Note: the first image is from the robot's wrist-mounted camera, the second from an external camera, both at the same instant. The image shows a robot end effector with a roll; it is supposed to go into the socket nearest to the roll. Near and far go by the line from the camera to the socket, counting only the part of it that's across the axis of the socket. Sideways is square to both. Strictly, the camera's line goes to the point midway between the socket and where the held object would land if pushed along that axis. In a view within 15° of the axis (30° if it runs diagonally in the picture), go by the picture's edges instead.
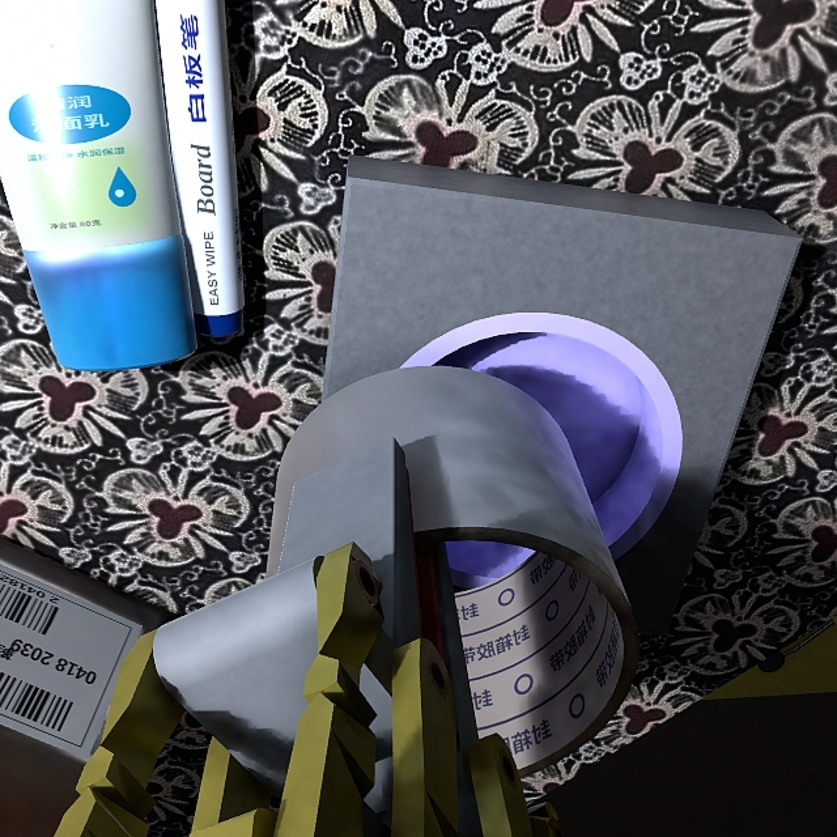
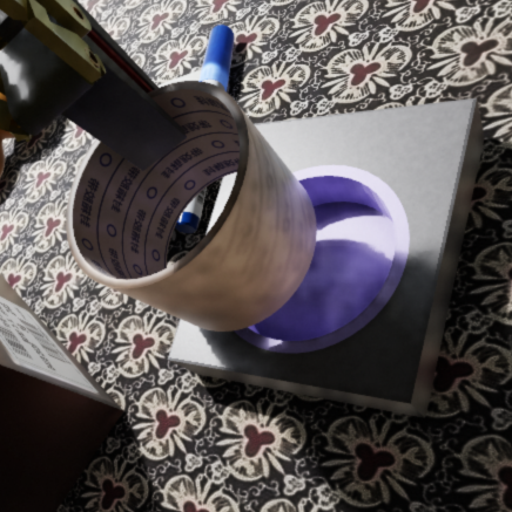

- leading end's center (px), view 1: (427, 495)
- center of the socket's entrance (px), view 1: (520, 464)
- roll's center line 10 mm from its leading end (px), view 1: (430, 519)
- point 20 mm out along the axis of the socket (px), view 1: (532, 503)
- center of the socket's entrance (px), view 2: (302, 256)
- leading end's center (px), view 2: (233, 246)
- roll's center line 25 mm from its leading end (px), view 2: (203, 223)
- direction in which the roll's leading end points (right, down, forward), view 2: [0.51, 0.21, 0.83]
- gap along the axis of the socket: 15.3 mm
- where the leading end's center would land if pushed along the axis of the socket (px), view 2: (248, 260)
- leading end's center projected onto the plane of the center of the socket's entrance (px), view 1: (424, 465)
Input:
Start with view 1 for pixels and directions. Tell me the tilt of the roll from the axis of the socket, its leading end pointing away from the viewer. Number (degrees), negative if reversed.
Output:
-5
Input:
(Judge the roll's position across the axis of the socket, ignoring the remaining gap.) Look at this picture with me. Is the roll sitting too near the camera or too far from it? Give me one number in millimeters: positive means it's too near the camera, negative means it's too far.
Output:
+6.0 mm
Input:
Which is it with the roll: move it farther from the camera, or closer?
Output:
Move it farther from the camera, 6.0 mm.
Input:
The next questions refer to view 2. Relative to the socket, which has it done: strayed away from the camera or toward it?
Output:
away
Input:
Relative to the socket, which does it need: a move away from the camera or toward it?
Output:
toward
